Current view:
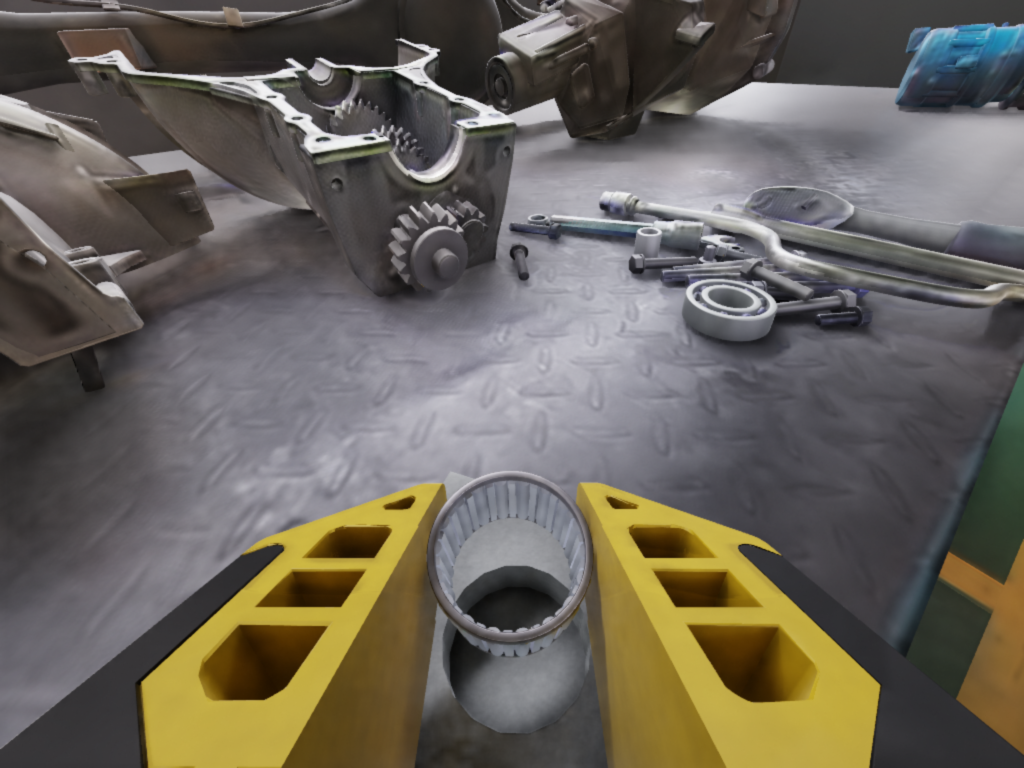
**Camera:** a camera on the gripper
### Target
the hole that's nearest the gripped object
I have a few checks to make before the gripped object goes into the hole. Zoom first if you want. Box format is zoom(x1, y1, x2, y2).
zoom(370, 438, 700, 768)
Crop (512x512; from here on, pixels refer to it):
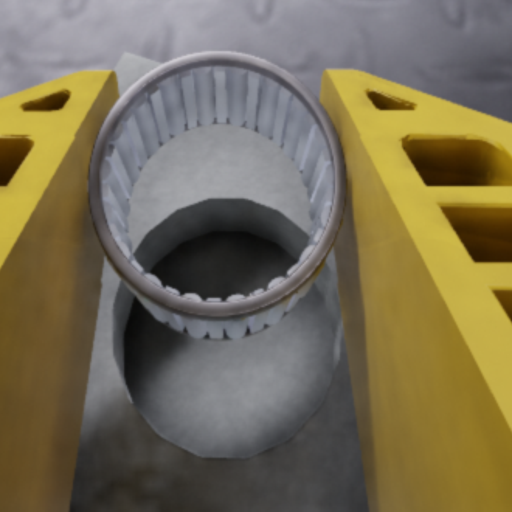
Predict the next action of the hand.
Swing the gripped object's tail end 10 deg away from the camera, pivoting on its bottom. Shift the gripped object 7.5 mm towards the camera. Then slide it straight in.
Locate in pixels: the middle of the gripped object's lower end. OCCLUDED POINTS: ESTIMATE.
[219, 216]
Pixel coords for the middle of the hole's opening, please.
[226, 310]
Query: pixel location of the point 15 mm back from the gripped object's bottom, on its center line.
[217, 185]
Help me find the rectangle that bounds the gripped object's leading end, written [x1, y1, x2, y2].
[115, 115, 324, 341]
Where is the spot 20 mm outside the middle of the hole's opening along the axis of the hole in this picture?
[222, 258]
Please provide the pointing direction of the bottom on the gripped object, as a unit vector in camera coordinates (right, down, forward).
[0.02, 0.64, 0.77]
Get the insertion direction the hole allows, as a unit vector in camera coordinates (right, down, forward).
[0.03, 0.76, 0.65]
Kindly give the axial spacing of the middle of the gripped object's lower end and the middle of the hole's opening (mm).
16.2
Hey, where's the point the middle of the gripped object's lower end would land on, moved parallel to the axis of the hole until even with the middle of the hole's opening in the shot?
[222, 260]
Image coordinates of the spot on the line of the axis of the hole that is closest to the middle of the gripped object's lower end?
[223, 269]
